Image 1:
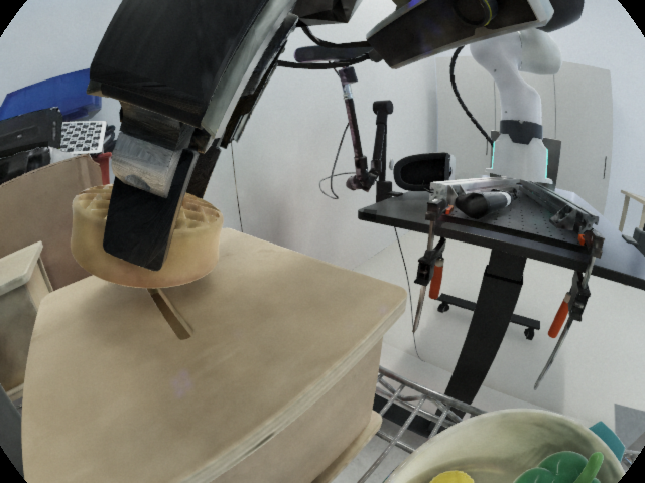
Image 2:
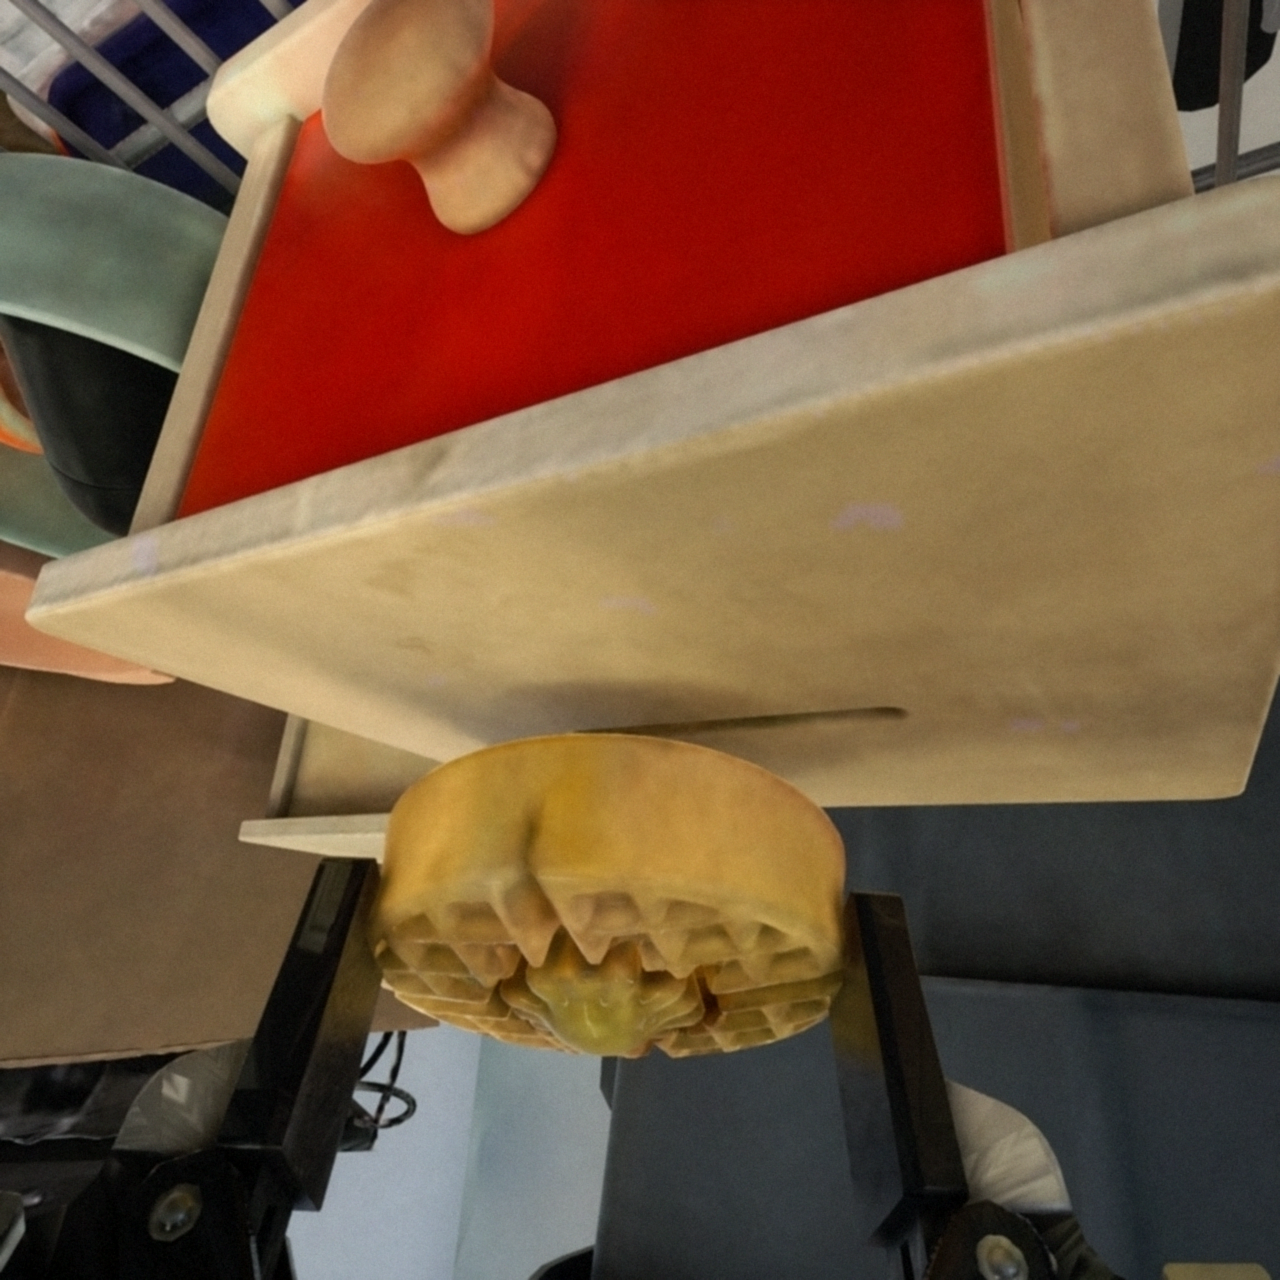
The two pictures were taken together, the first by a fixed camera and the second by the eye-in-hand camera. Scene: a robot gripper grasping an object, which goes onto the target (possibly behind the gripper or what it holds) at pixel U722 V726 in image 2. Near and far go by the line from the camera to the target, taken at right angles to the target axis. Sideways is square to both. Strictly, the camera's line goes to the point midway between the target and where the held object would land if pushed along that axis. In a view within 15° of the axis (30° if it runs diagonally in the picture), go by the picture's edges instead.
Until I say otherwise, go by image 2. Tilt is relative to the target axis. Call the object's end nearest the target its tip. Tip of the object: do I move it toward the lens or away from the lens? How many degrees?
Toward the lens, 21°
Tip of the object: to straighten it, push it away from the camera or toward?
Toward
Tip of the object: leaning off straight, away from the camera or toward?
Away
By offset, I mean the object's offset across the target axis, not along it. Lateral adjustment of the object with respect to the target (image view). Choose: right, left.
Right
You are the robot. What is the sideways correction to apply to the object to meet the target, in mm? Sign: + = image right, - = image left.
+16.3 mm
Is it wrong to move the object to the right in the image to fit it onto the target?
No
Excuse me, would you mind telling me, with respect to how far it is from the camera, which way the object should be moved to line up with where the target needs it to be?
Nearer the camera
